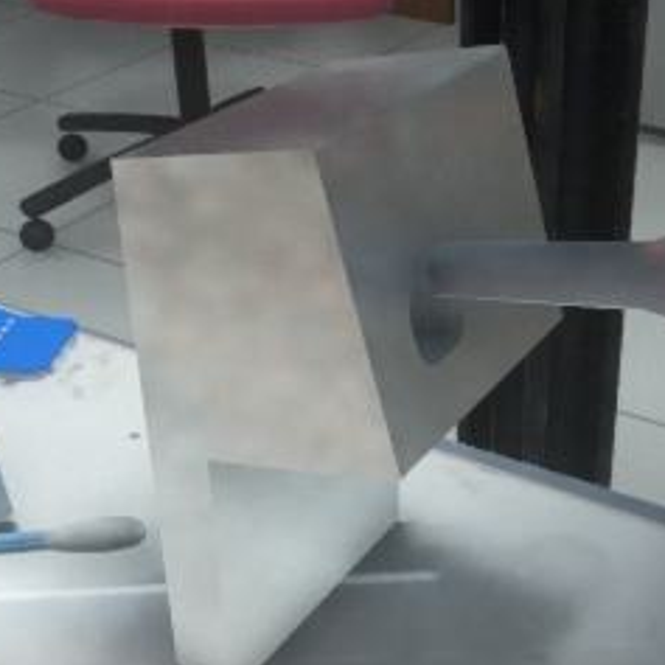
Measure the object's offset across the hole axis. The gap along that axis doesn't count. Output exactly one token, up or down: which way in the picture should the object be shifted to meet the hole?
down
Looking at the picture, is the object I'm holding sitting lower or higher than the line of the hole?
higher
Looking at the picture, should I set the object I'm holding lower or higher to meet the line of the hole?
lower
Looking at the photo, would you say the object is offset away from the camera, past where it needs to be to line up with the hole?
No
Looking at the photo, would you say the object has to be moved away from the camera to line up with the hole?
Yes
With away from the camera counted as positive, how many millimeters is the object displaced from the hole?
-2.1 mm
